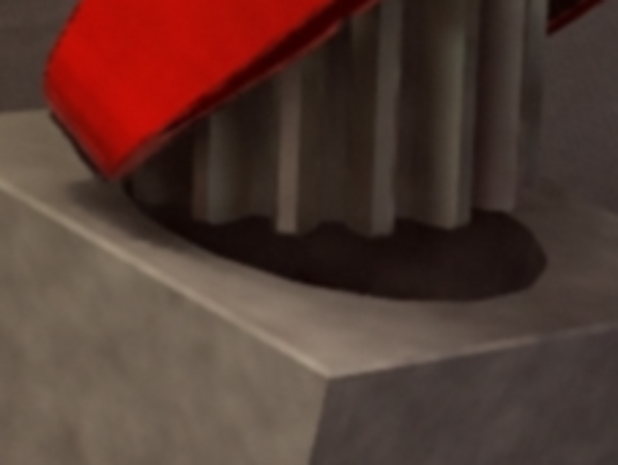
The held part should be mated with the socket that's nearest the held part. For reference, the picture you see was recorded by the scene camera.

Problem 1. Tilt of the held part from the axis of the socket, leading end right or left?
right

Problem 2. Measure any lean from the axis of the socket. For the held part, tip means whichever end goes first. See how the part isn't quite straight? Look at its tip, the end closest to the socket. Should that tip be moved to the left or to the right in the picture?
Left
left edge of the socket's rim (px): (119,166)
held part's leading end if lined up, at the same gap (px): (343,176)
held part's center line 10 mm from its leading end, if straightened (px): (346,79)
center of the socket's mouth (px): (334,215)
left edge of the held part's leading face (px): (110,162)
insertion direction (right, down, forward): [-0.24, 0.93, 0.29]

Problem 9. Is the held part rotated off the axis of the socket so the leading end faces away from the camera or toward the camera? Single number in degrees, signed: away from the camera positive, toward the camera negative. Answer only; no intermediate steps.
-1
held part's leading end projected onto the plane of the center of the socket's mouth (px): (315,212)

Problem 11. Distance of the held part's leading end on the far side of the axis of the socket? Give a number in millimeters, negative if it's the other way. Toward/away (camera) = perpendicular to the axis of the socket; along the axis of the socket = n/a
-0.5
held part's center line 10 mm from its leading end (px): (328,76)
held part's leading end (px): (324,173)
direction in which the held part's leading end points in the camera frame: [-0.06, 0.96, 0.28]
